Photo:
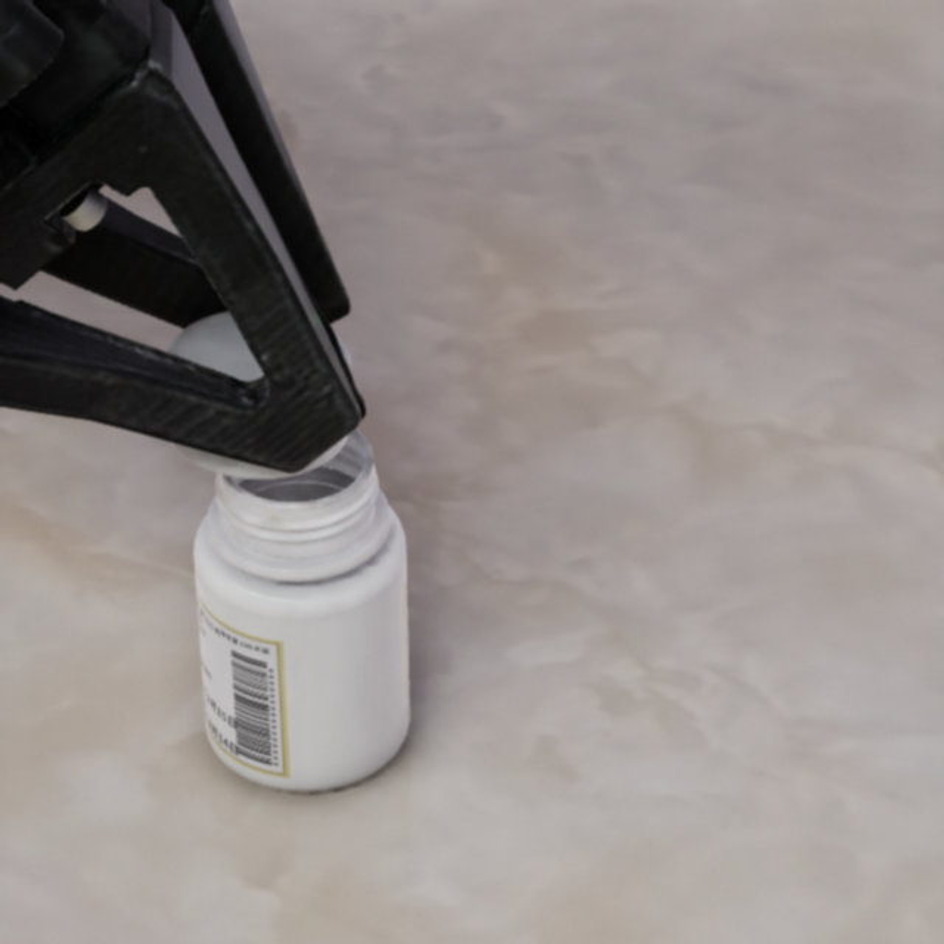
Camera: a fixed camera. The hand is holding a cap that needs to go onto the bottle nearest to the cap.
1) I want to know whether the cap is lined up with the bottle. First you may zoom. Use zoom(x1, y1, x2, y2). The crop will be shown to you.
zoom(50, 260, 450, 660)
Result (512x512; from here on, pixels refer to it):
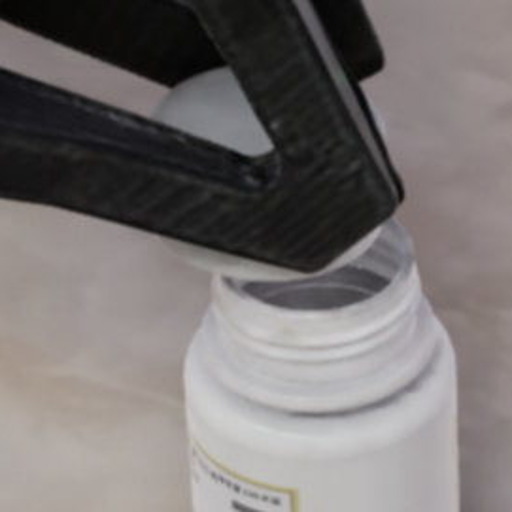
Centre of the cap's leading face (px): (264, 213)
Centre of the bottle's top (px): (314, 254)
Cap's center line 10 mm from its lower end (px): (266, 145)
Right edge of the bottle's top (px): (415, 248)
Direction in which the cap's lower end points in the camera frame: [-0.07, 0.81, 0.58]
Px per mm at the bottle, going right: 8.2
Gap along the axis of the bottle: 7.6 mm
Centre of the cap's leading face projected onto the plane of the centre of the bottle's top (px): (267, 262)
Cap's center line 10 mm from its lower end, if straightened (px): (260, 146)

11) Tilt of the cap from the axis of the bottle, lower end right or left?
Left

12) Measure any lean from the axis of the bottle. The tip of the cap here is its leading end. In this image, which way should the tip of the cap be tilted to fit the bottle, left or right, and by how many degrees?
Right, 4 degrees

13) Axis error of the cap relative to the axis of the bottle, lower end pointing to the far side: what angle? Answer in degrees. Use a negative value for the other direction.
-2

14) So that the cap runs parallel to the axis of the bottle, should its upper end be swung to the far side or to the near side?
Near side

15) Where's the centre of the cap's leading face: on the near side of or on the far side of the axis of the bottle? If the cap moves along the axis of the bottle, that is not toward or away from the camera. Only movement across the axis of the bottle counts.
Near side

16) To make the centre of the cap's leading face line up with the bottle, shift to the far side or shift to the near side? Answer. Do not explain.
Far side
